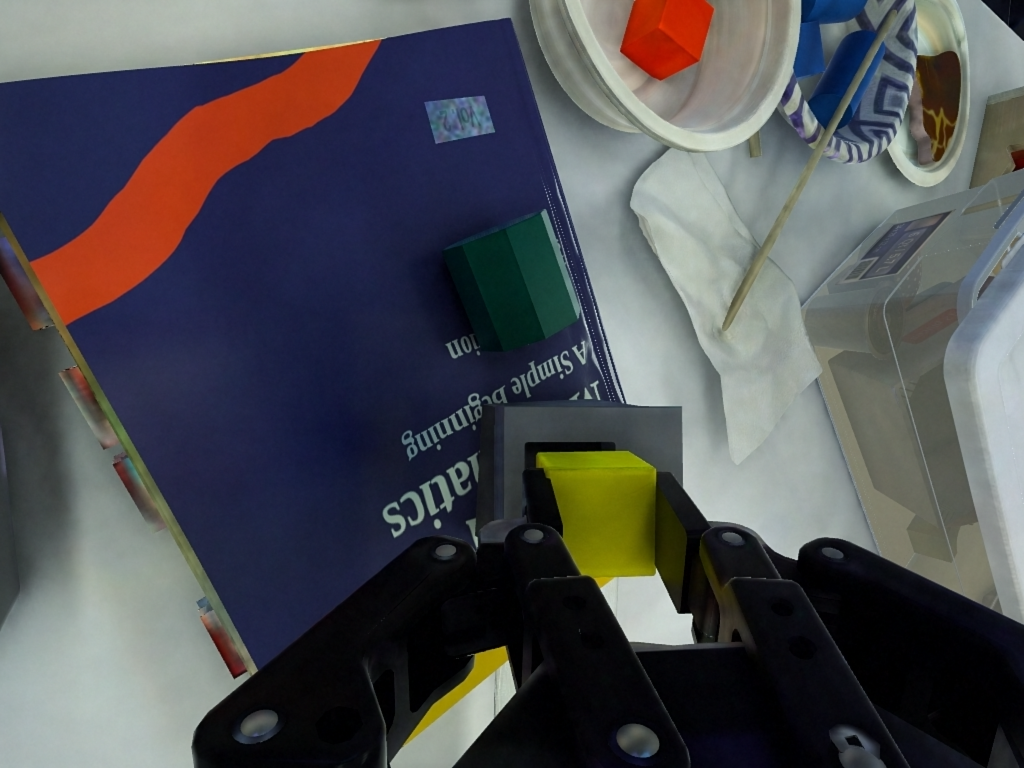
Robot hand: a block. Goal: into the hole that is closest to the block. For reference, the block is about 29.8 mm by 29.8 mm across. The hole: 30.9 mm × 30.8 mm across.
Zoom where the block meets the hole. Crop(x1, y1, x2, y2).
crop(490, 330, 710, 550)
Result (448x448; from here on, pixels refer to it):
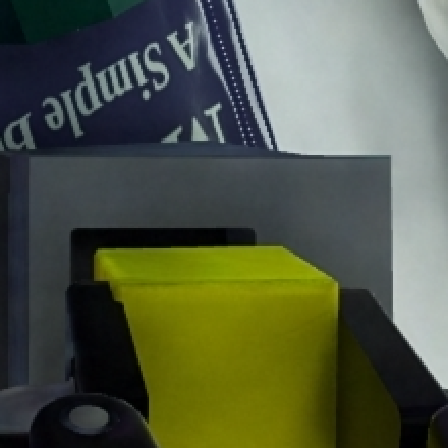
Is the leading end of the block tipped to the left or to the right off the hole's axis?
Right
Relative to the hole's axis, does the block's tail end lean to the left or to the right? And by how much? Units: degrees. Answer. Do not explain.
4 degrees left
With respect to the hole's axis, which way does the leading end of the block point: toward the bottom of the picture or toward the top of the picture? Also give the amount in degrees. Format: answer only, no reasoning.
5 degrees up
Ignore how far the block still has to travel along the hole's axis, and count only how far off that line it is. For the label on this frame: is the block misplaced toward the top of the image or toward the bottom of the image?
Bottom
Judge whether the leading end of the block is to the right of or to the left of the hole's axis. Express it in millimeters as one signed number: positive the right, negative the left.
2.0
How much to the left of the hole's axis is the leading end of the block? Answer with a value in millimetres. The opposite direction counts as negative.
-2.0
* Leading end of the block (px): (189, 341)
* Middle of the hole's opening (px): (164, 322)
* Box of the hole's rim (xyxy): [70, 227, 256, 420]
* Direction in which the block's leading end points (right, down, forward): [-0.05, -0.04, 1.00]
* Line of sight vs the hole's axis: 14 degrees
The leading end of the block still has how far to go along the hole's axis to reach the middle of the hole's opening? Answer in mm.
Hard to tell from nearly end-on: roughly 0 to 13 mm. A look from the side would help.
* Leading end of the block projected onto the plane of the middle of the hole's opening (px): (176, 334)
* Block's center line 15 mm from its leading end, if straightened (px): (214, 356)
